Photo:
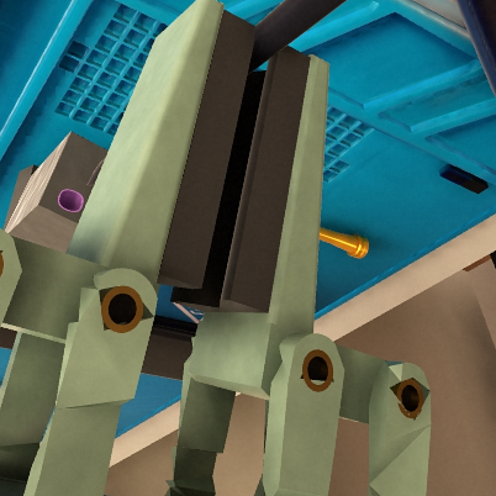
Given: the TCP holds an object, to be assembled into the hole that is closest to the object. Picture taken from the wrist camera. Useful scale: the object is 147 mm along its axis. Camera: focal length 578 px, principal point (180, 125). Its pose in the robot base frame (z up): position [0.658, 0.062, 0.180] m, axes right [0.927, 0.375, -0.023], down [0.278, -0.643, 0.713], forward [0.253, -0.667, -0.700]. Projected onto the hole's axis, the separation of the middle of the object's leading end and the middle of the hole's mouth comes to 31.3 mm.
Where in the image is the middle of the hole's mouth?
(70, 200)

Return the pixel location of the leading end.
(87, 185)

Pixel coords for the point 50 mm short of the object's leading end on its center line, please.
(159, 127)

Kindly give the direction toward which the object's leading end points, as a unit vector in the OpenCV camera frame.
[-0.48, 0.37, 0.79]

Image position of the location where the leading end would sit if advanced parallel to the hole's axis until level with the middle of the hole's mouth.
(56, 212)

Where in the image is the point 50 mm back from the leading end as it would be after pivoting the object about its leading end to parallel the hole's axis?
(159, 124)

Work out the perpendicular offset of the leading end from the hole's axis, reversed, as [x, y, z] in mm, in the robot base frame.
[4.2, 0.9, -5.9]

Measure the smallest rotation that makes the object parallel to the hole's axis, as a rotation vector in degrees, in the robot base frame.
[-1, 0, 0]

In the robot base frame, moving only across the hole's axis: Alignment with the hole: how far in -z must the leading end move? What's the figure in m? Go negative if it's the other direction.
0.0059

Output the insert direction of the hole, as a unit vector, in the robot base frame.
[-0.15, -0.96, -0.26]

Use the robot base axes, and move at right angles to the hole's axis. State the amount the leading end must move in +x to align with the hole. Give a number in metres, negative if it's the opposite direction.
0.0042

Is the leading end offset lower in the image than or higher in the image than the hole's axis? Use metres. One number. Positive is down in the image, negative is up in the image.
0.0053

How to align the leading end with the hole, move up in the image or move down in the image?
Up

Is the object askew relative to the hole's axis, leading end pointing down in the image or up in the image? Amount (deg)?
Up, 1.2°

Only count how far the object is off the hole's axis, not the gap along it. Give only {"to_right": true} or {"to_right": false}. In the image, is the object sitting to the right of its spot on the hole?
{"to_right": false}
